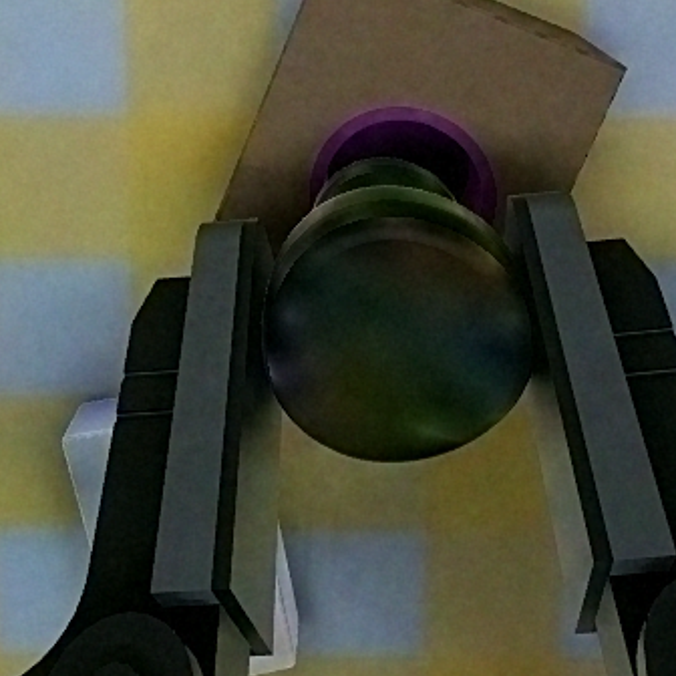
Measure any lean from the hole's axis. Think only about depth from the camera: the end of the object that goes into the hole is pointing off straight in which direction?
Toward the camera
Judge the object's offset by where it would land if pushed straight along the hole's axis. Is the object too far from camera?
Yes
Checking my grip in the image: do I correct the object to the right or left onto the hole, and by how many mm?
Right, 2.8 mm
